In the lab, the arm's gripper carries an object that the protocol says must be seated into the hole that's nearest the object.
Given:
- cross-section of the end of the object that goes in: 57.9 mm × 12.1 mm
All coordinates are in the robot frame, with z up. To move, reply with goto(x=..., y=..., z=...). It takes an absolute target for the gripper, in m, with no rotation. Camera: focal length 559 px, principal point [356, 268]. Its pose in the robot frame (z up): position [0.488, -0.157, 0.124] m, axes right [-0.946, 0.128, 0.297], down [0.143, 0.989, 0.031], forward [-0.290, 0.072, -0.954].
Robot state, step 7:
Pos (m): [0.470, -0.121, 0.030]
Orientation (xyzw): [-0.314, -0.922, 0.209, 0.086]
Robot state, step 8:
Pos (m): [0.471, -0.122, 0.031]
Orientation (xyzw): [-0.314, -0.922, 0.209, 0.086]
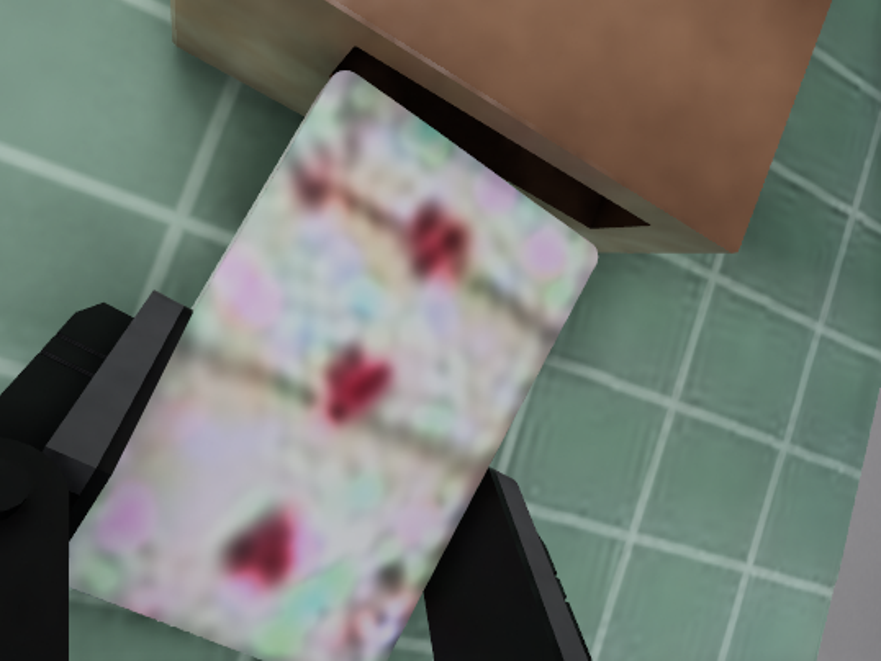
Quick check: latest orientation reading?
[-0.314, -0.922, 0.209, 0.086]

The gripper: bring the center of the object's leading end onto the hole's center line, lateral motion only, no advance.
goto(x=0.469, y=-0.121, z=0.034)
